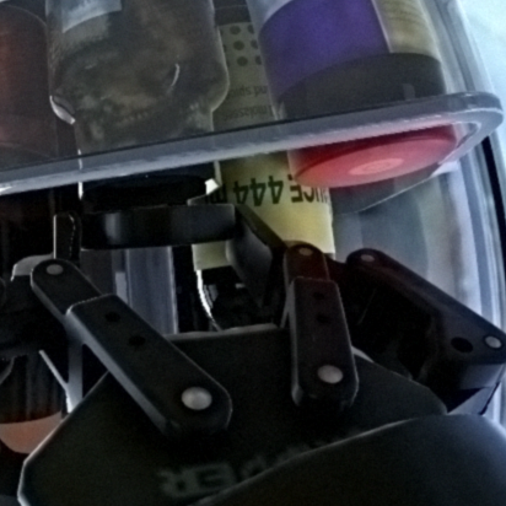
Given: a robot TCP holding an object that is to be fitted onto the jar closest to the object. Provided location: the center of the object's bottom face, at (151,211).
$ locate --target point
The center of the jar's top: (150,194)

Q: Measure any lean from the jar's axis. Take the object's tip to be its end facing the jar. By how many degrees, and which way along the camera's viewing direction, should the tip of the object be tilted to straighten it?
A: 8° away from the camera

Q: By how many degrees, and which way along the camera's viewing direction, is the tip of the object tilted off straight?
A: 8° toward the camera
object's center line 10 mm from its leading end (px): (153,239)
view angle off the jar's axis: 78°
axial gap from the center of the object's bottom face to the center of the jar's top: 6.8 mm
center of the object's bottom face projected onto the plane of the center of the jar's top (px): (150,192)
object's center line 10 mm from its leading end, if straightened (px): (154,239)
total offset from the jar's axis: 2.3 mm
